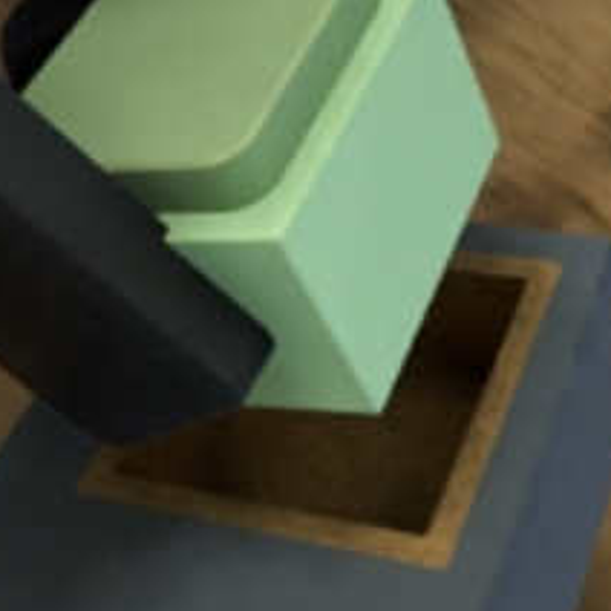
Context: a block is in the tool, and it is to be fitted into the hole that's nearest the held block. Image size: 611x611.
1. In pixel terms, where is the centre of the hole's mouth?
(327, 372)
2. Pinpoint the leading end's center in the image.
(290, 266)
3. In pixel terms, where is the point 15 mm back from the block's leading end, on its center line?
(216, 140)
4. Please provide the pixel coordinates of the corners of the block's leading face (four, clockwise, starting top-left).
(223, 155), (501, 142), (380, 416), (74, 394)
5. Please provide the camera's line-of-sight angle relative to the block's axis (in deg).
53°
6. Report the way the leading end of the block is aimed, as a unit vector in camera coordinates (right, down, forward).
[0.35, 0.65, 0.67]
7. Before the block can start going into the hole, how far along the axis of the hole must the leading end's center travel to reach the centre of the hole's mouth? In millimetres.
15 mm
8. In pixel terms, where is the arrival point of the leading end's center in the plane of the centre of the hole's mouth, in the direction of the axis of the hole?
(326, 374)
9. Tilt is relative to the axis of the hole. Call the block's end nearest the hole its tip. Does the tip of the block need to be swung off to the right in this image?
No.
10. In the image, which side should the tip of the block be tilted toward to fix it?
Left
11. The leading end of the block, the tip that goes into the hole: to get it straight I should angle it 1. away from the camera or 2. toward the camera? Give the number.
1
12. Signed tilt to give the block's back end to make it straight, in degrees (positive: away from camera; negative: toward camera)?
-3°
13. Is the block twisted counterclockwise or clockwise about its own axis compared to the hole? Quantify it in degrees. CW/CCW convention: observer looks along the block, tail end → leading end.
clockwise, 1°
